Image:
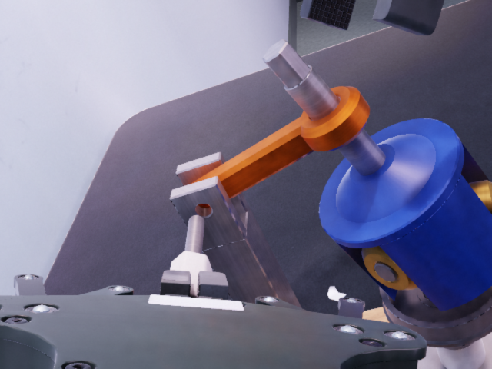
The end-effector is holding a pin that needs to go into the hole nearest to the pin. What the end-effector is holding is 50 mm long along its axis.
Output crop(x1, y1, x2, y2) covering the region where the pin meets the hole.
crop(160, 190, 260, 290)
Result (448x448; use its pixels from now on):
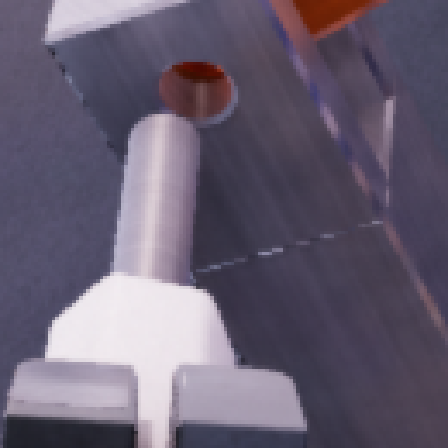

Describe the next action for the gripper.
Swing the pin's rear end 2° left and 8° farther from the camera, pivoting on its leading end. Move the pin 1.9 mm right. Then guide it straight in.

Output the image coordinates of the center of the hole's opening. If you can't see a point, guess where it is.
(195,92)

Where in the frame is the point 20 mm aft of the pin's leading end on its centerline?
(150,278)

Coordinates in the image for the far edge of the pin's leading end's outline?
(160,166)

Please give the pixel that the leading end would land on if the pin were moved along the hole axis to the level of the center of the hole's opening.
(174,88)

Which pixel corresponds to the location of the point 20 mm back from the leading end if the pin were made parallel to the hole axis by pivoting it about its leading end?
(135,304)

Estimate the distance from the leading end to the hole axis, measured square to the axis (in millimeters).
1.9
